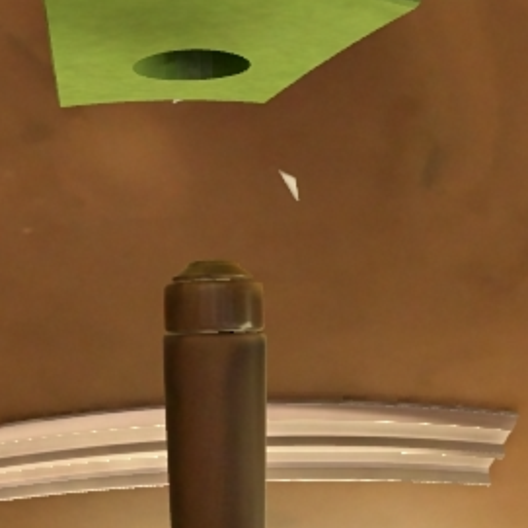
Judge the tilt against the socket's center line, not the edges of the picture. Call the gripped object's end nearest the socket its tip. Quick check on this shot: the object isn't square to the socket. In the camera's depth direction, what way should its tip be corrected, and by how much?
Toward the camera, 6°
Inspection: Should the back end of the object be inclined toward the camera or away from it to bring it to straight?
The back end should be inclined 6° away from the camera.
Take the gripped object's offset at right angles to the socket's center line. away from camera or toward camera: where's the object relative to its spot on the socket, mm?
toward camera, 3.8 mm
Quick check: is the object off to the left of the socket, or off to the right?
It's off to the right.
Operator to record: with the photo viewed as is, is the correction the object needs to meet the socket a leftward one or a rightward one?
Leftward
